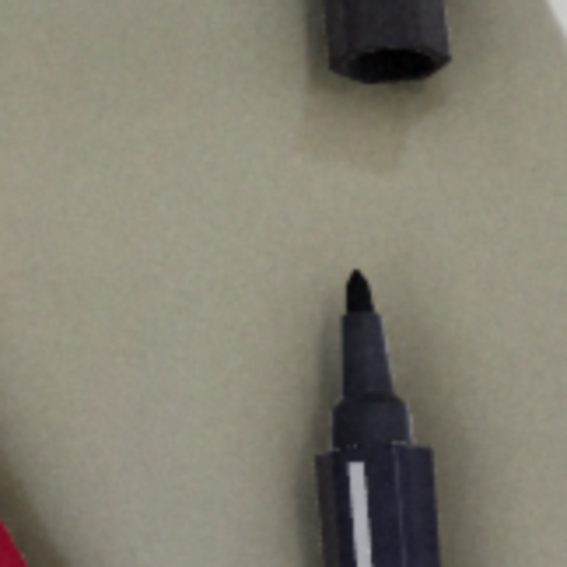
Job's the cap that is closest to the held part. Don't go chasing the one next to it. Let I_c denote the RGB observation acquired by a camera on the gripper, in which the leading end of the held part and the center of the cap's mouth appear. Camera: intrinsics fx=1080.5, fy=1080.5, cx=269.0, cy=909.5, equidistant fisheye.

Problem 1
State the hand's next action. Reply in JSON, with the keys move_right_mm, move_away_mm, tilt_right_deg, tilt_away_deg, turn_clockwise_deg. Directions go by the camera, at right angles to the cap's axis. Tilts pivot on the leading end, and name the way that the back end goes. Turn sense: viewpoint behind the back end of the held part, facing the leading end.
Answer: {"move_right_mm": 5.1, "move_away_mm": 0.4, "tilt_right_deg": -1, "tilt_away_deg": 1, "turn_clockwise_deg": 0}
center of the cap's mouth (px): (390,65)
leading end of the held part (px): (355,269)
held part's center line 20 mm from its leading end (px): (374,474)
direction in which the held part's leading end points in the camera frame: [-0.09, -0.93, -0.34]
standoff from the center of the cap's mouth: 21.3 mm
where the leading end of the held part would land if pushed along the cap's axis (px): (336,67)
